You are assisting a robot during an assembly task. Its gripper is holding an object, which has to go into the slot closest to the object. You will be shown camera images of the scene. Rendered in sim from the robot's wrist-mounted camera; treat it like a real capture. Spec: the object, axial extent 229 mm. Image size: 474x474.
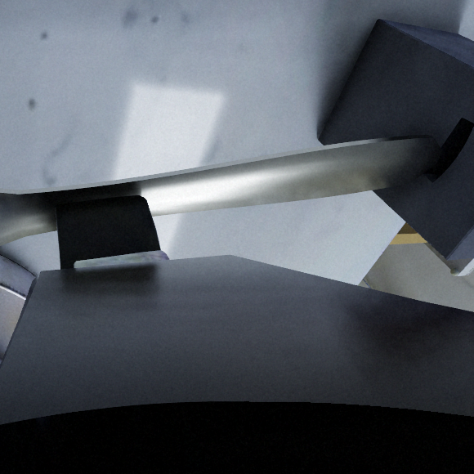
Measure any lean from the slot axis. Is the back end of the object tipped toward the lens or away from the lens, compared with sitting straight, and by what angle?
Away from the lens, 5°
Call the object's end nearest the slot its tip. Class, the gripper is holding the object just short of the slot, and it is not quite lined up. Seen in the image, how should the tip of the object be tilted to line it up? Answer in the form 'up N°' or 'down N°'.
down 8°
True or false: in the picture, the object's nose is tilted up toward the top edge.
True
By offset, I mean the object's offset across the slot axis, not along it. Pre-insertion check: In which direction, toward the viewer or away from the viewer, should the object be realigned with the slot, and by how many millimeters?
Toward the viewer, 1.4 mm
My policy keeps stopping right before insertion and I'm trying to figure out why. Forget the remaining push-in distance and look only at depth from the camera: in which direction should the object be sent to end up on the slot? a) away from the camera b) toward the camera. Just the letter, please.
b
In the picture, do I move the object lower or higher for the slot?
Move it higher in the picture.
